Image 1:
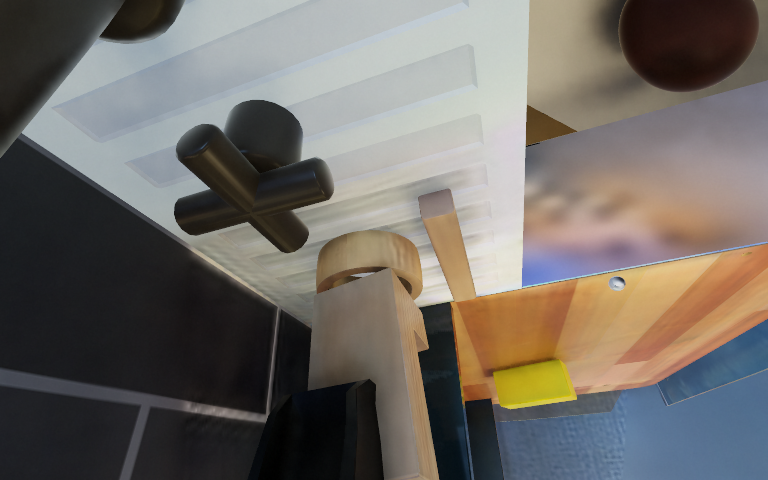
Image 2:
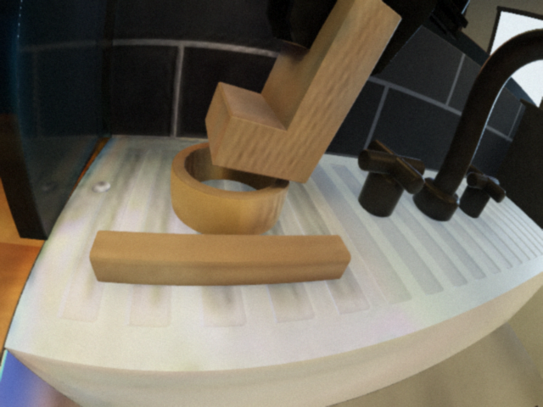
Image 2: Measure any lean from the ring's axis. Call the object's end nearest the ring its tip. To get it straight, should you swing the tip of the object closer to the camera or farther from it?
closer

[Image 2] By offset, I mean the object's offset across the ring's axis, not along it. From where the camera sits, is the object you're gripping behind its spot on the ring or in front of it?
In front

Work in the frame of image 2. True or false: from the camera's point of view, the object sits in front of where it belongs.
True

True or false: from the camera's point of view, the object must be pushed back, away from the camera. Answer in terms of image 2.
True

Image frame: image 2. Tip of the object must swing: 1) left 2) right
2

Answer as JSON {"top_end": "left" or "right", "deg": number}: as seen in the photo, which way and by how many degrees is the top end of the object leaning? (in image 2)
{"top_end": "right", "deg": 12}

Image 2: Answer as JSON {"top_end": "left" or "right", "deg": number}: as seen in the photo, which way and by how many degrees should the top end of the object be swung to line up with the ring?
{"top_end": "left", "deg": 12}

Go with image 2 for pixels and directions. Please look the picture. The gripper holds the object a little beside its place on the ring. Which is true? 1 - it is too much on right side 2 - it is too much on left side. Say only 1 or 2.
1

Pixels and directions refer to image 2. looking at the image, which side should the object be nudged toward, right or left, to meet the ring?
left
